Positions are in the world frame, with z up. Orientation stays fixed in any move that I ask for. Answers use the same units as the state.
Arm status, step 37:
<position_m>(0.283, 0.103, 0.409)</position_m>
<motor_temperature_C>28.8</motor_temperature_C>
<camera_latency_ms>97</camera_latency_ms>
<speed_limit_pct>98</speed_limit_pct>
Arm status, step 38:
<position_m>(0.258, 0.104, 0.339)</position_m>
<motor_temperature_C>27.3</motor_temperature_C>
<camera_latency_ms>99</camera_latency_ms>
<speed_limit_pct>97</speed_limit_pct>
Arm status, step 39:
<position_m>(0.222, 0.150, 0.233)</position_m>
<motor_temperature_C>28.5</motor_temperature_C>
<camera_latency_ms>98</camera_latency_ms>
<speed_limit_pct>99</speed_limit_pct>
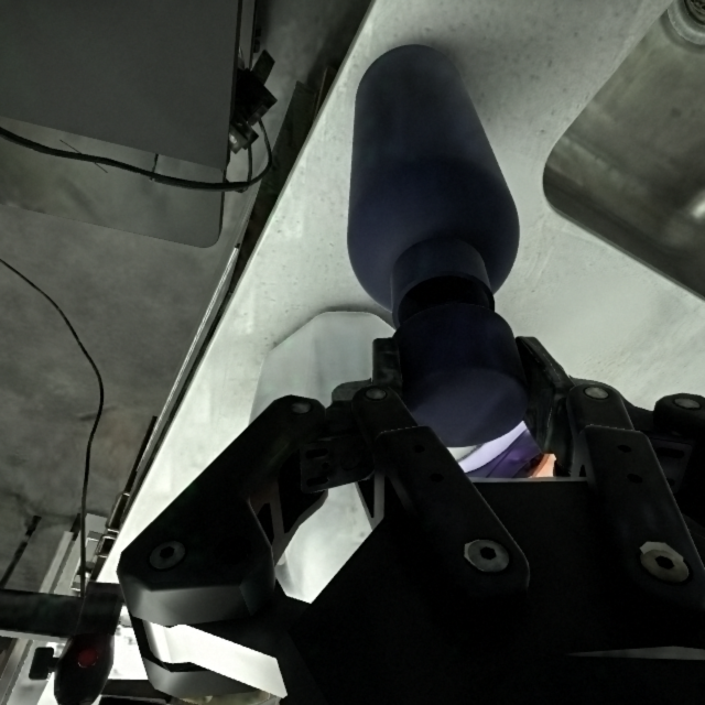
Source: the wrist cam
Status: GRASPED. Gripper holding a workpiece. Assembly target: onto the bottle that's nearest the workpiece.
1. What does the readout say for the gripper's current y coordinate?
0.150 m

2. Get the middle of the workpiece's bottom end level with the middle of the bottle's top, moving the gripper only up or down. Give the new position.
(0.222, 0.150, 0.219)

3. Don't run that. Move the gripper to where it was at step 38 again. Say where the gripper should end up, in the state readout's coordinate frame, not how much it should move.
(0.258, 0.104, 0.339)

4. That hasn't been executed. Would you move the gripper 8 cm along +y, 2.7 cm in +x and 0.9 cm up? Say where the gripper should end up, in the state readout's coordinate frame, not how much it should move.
(0.249, 0.230, 0.242)
